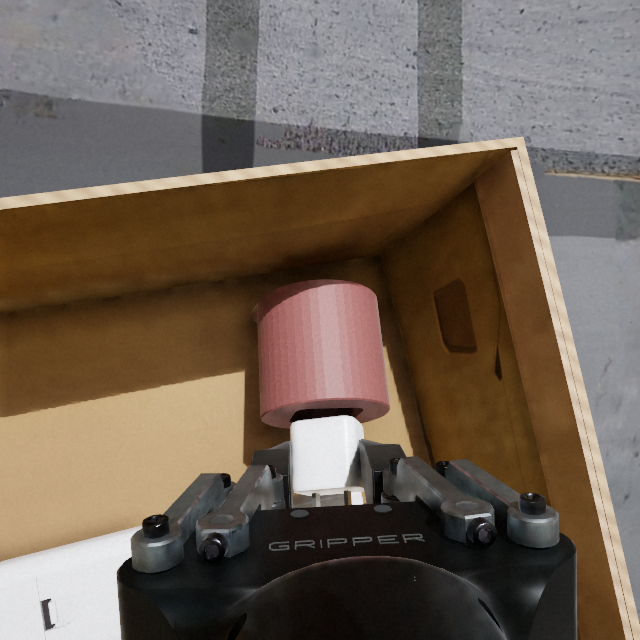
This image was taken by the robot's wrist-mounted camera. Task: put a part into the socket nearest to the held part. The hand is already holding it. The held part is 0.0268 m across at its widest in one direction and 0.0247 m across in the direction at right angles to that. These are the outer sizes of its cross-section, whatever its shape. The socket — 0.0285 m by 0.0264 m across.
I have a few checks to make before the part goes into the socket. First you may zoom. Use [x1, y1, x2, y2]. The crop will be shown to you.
[270, 360, 430, 520]
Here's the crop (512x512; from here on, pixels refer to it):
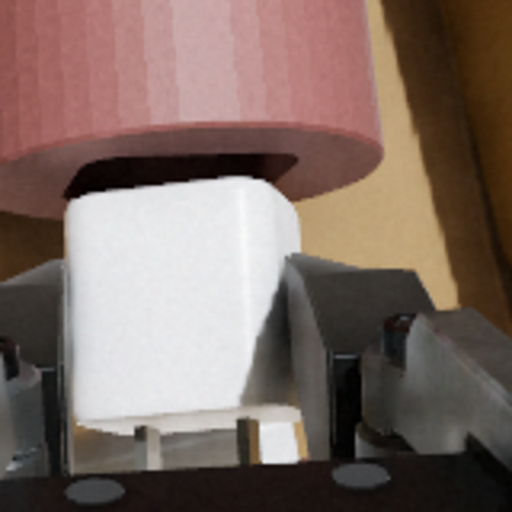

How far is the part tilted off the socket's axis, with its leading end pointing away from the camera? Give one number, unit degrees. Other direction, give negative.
-1

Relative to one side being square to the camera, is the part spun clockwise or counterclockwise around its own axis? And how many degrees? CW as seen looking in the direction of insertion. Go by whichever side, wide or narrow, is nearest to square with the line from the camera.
14 deg counterclockwise

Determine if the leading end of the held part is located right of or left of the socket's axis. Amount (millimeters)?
0.3 mm right

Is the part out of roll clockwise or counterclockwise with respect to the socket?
Counterclockwise

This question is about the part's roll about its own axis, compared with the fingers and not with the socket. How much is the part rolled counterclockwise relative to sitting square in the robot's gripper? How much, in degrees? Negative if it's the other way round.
17

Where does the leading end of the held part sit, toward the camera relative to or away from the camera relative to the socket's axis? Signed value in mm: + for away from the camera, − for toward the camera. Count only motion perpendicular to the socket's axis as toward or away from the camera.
-5.1

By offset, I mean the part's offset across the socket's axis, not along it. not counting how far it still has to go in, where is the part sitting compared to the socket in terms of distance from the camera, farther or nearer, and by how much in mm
nearer, 5.1 mm
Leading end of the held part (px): (182, 198)
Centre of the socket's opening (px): (178, 178)
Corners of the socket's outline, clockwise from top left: (87, 157), (309, 151), (258, 197), (56, 204)
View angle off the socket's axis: 78 deg
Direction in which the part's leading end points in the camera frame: [-0.06, -0.93, 0.37]

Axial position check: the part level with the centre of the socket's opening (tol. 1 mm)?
No
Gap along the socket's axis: 3.8 mm
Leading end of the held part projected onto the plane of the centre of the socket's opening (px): (179, 169)
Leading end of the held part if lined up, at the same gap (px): (180, 207)
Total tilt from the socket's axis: 1 deg
